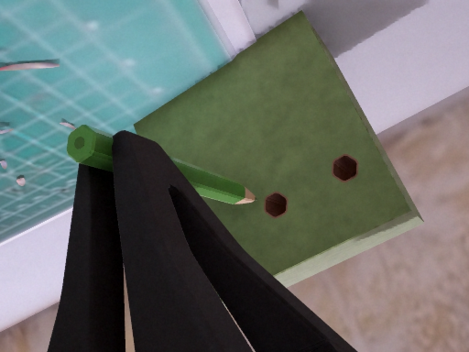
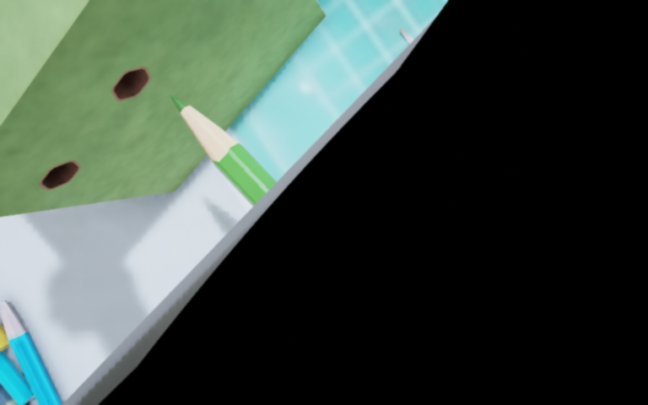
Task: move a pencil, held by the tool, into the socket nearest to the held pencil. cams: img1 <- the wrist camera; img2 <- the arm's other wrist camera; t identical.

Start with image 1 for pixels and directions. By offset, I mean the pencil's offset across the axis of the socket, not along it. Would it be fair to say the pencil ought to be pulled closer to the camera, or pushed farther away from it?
pulled

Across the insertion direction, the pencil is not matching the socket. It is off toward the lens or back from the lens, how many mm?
Back from the lens, 5.1 mm.

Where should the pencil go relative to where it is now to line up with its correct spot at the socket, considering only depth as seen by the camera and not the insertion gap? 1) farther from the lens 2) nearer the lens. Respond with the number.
2
